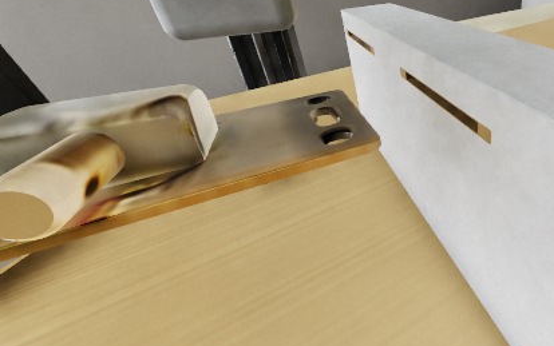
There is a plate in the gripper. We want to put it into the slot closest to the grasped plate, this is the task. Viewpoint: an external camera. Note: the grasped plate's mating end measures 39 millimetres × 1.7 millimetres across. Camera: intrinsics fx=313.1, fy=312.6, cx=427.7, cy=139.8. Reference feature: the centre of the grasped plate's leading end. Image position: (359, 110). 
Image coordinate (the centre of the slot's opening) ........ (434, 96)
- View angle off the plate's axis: 80 degrees
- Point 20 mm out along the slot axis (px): (359, 115)
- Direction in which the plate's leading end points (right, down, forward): [0.90, -0.27, 0.35]
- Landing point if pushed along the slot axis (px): (445, 89)
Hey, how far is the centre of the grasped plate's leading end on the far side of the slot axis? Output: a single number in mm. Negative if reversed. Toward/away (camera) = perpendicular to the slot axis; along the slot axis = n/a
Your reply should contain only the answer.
-7.2
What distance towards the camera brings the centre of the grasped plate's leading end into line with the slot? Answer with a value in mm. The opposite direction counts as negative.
-7.2
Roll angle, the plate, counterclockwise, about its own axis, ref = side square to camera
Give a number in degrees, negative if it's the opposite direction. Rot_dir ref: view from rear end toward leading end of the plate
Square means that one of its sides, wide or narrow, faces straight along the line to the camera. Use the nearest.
-18
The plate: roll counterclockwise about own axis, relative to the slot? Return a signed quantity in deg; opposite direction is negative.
6
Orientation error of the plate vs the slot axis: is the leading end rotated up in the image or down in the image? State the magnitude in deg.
0 degrees
